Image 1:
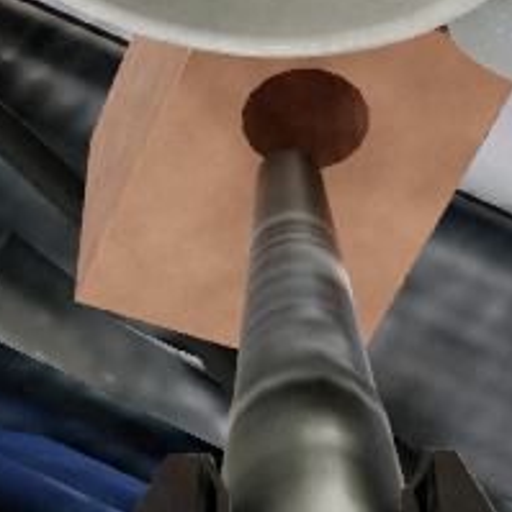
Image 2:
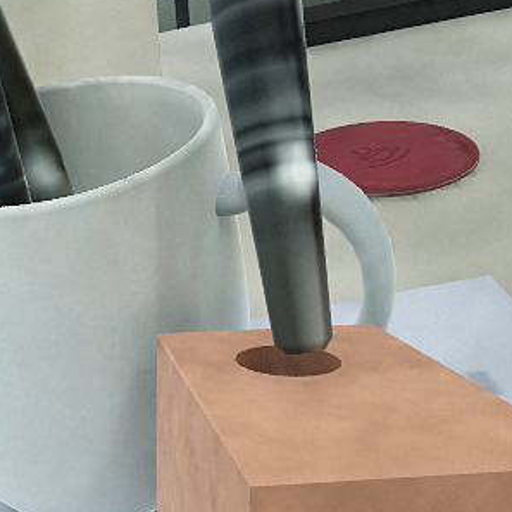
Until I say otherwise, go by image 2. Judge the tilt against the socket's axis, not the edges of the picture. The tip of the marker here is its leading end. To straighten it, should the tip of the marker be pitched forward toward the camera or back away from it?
The tip should be pitched back away from the camera.
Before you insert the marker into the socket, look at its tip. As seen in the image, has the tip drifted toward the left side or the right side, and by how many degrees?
The right side, 11 degrees
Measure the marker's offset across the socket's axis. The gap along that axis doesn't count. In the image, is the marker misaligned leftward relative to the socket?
No
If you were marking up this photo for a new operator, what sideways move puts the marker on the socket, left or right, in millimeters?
Left, 2.9 mm
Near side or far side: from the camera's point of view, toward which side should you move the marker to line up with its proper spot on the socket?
Far side
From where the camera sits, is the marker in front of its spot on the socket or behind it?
in front
